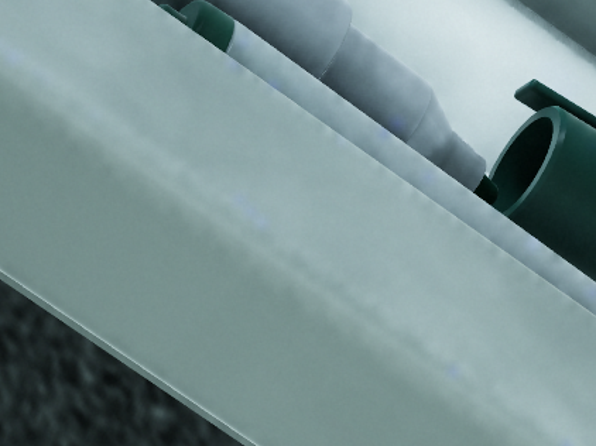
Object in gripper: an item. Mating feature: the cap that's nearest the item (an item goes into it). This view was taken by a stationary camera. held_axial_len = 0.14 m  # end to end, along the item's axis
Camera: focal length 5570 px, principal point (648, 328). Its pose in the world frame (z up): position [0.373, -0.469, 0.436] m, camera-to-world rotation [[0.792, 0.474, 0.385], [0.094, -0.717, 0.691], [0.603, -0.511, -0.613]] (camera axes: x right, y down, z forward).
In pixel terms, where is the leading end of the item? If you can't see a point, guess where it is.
(493, 200)
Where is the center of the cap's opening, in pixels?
(519, 166)
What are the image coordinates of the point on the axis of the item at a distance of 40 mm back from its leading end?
(242, 13)
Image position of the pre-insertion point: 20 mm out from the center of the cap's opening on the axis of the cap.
(387, 85)
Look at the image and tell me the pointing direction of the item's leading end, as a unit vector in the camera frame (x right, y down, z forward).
[0.74, 0.55, 0.38]
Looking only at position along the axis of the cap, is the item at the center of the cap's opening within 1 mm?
Yes
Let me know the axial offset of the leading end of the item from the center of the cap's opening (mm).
1 mm
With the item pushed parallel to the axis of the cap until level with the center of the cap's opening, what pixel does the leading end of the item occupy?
(498, 203)
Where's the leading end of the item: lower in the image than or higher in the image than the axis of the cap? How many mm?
Lower, 5 mm
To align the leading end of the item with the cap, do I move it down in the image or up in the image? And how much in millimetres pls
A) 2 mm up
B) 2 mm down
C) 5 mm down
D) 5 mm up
D
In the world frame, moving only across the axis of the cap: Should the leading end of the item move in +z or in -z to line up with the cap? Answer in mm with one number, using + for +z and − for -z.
3
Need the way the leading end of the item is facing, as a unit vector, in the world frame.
[1.00, -0.07, -0.07]
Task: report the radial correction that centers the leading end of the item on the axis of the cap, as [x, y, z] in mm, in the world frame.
[0.0, 4.0, 3.5]
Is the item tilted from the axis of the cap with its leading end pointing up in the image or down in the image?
Down
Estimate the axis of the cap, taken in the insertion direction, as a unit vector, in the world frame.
[1.00, -0.01, 0.01]
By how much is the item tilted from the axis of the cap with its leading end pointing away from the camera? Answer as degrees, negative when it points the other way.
0
